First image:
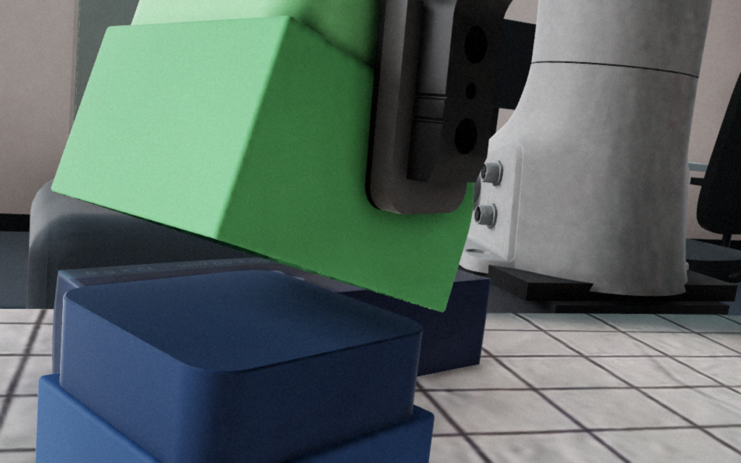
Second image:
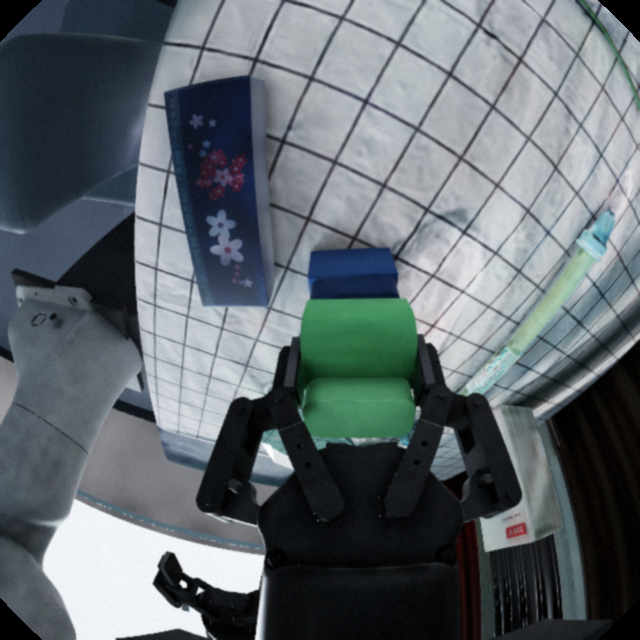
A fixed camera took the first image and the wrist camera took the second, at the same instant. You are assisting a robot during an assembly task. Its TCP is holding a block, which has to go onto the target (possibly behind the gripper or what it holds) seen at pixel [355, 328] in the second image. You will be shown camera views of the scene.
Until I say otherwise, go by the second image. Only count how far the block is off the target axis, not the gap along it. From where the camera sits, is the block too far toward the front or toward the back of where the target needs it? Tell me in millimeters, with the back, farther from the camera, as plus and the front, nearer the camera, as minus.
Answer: +1 mm
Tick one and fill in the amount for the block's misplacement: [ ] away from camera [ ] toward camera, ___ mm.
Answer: Away from camera, 1 mm
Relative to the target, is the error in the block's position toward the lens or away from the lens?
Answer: Away from the lens
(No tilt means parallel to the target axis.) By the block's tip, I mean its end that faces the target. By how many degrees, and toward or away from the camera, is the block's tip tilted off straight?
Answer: 18 degrees, away from the camera.
